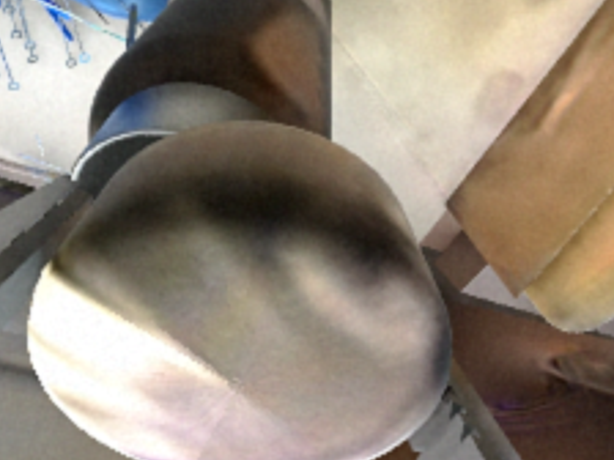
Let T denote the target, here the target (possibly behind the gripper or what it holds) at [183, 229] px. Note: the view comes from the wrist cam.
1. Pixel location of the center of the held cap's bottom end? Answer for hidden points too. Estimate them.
[250, 273]
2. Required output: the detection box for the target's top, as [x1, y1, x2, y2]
[67, 126, 300, 300]
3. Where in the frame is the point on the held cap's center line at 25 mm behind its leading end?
[239, 372]
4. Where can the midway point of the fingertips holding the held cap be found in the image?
[254, 287]
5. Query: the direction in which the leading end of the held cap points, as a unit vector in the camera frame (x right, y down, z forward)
[0.04, -0.54, 0.84]
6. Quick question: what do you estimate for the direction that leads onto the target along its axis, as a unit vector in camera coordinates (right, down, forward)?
[0.11, -0.67, 0.73]
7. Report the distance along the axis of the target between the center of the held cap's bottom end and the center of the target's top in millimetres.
17 mm
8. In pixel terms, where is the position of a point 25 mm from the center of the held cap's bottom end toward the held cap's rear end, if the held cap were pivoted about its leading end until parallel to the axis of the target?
[229, 385]
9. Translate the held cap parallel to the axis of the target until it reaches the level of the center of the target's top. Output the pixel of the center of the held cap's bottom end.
[259, 221]
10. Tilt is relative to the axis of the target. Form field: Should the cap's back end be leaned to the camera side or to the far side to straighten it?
The back end should be leaned 10° to the far side.
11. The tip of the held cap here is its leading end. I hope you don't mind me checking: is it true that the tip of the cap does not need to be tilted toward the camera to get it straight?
No
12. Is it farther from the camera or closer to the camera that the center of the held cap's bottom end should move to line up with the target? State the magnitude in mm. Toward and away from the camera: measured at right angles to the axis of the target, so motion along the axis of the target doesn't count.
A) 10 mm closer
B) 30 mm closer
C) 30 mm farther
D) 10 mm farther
D
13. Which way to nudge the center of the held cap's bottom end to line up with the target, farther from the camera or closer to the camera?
farther
